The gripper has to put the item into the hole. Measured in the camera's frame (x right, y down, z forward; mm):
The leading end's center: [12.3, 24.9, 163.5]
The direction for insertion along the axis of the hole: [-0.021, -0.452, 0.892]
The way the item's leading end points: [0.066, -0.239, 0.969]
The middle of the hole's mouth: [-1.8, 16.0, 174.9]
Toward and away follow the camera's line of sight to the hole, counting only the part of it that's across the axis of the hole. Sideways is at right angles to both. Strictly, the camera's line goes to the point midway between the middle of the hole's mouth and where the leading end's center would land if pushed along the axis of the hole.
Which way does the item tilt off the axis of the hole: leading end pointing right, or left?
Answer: Right

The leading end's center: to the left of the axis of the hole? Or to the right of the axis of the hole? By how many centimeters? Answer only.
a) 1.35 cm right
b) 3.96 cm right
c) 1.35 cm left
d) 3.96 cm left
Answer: a

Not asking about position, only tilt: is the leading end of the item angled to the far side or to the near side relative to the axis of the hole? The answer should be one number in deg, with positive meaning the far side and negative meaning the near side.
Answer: 13

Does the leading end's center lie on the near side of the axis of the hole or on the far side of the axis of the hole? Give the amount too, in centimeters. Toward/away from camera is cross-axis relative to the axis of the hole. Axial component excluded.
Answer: 0.40 cm to the far side
